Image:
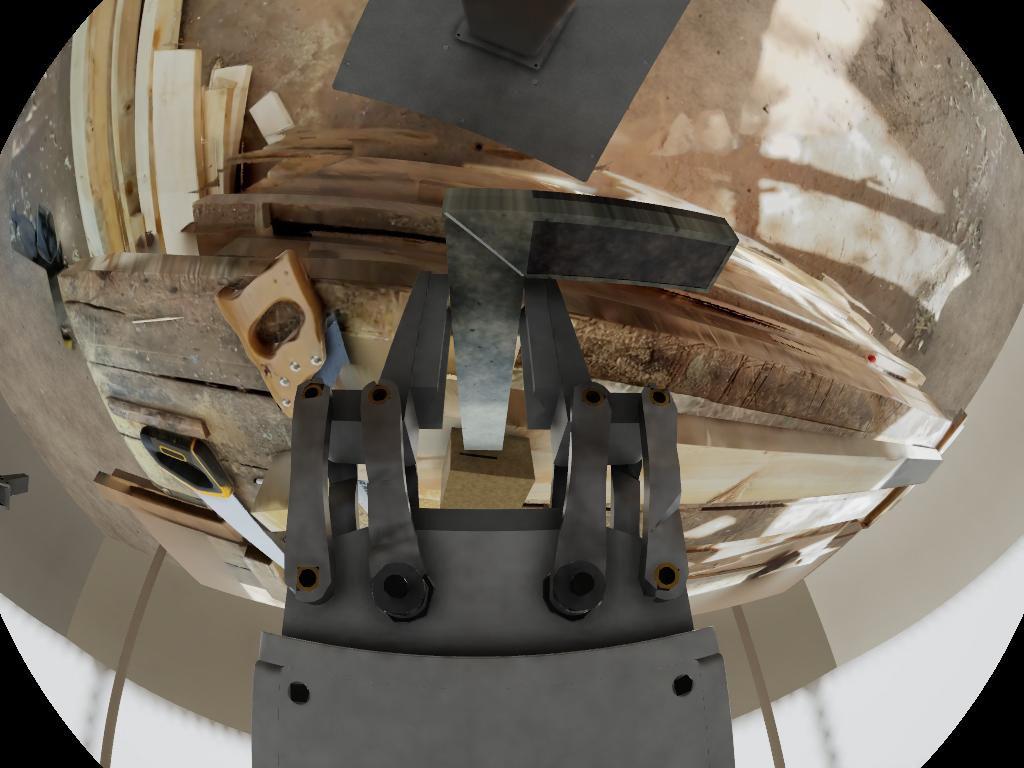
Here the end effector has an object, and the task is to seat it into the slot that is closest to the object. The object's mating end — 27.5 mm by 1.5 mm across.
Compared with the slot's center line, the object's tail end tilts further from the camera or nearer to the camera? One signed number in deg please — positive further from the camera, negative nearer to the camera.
-23
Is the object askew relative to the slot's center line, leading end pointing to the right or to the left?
right
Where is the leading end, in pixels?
(483, 449)
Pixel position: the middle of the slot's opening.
(478, 455)
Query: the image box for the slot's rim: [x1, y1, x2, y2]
[459, 452, 497, 459]
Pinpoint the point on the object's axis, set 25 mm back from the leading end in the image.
(483, 435)
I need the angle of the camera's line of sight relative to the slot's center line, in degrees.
42
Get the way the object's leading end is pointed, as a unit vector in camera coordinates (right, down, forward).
[-0.07, 0.51, 0.86]
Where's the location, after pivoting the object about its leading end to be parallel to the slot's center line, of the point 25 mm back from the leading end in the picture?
(491, 425)
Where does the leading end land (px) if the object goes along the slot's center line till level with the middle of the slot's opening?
(480, 456)
